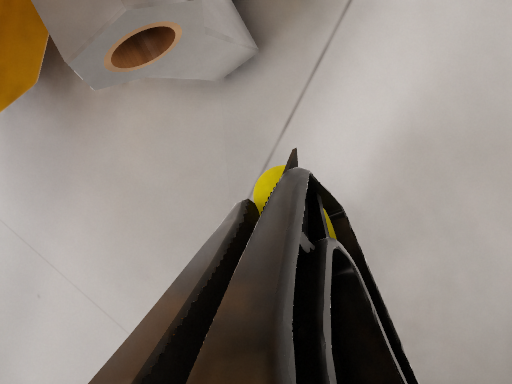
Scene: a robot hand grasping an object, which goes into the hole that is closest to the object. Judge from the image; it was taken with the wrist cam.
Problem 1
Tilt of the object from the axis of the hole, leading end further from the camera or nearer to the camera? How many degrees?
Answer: Further, 1°
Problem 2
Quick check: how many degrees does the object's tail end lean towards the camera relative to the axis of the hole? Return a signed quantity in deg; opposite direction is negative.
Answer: 1
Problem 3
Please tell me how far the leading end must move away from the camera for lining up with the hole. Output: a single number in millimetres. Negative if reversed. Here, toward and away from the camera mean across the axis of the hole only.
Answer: 2
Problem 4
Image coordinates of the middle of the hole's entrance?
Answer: (144, 48)
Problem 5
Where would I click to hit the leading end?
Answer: (272, 167)
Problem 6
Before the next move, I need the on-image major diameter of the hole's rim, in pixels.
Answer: 70 px
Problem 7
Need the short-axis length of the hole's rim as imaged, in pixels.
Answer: 31 px
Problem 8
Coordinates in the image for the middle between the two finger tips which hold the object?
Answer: (287, 206)
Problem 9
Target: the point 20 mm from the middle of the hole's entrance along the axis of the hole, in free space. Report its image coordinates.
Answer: (199, 148)
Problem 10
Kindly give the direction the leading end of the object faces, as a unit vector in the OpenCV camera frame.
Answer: [-0.39, -0.92, 0.03]
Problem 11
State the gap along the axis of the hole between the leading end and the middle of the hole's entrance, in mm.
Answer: 29 mm
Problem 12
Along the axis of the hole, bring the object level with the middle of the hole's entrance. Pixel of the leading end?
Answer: (189, 17)
